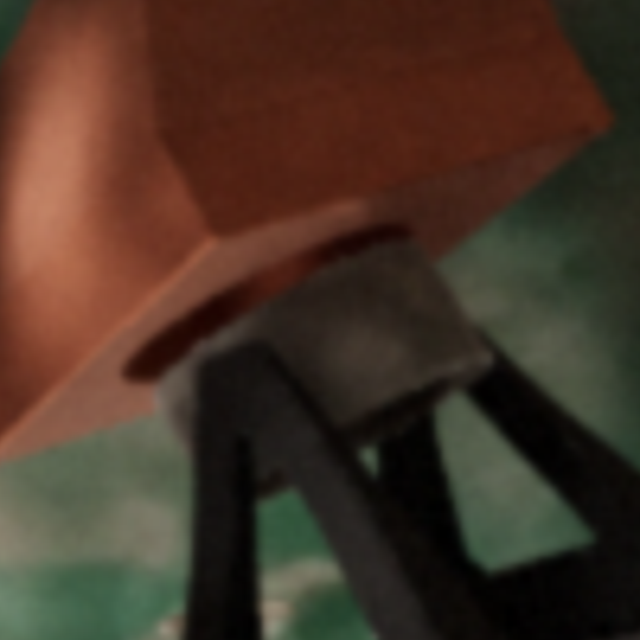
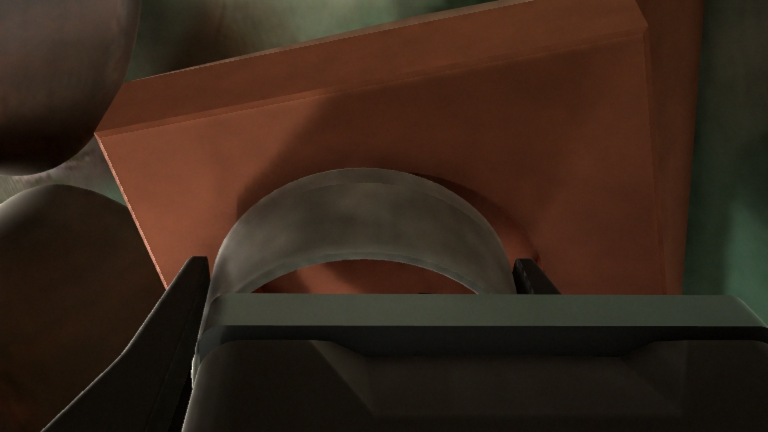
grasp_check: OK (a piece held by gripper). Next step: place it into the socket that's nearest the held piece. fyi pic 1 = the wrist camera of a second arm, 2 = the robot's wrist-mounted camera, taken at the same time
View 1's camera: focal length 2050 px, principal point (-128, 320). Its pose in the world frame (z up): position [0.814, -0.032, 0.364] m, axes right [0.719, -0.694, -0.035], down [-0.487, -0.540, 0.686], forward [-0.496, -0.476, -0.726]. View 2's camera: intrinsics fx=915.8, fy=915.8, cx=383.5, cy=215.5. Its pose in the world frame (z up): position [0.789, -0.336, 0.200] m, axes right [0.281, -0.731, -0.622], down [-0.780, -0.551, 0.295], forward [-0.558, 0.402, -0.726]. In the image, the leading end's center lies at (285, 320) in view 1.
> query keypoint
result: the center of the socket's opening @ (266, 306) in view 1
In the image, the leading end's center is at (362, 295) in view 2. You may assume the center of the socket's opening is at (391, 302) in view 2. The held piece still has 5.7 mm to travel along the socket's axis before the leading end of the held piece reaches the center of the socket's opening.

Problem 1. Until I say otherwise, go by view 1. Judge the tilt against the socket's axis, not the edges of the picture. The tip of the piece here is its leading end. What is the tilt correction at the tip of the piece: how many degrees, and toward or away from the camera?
2° away from the camera

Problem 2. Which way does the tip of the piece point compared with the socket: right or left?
Left

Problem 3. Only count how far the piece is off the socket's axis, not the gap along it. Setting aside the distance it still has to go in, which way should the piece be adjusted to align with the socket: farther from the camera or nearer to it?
Farther

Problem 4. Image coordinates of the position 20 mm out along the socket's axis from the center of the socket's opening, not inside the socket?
(315, 396)

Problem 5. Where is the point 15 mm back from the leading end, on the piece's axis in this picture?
(326, 388)

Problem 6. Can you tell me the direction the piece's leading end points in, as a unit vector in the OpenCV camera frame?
[-0.46, -0.85, 0.26]

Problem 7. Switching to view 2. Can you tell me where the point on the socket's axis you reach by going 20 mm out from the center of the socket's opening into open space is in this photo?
(389, 372)

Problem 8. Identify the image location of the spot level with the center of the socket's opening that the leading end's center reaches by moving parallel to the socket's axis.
(364, 276)

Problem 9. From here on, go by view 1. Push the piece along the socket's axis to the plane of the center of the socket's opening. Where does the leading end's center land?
(271, 294)

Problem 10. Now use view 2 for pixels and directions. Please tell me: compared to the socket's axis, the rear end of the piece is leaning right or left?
right

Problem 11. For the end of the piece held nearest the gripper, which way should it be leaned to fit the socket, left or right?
left
